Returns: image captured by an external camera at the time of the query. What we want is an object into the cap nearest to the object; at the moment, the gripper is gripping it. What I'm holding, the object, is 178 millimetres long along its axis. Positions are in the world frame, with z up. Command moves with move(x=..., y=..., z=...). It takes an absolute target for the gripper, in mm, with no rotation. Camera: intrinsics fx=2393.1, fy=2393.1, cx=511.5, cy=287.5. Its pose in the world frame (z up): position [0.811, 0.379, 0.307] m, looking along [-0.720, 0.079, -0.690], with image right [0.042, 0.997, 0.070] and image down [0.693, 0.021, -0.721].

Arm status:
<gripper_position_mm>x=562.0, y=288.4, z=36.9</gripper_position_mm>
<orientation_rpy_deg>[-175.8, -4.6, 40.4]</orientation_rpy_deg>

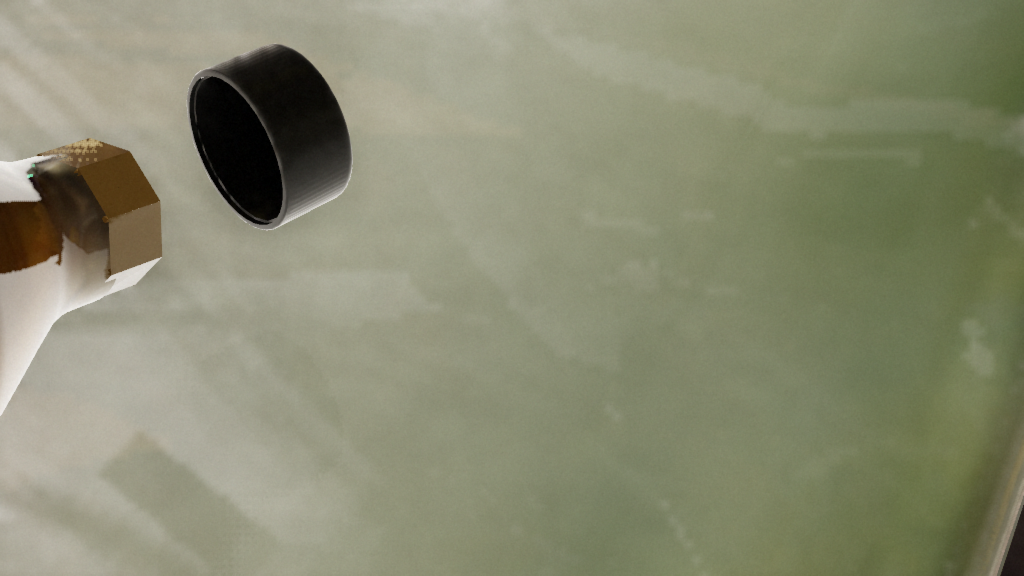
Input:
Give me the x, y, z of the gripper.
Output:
x=562.0, y=288.4, z=36.9
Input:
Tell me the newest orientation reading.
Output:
[-175.8, -4.6, 40.4]
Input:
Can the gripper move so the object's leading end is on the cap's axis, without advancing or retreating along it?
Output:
move(x=561.4, y=287.9, z=37.1)
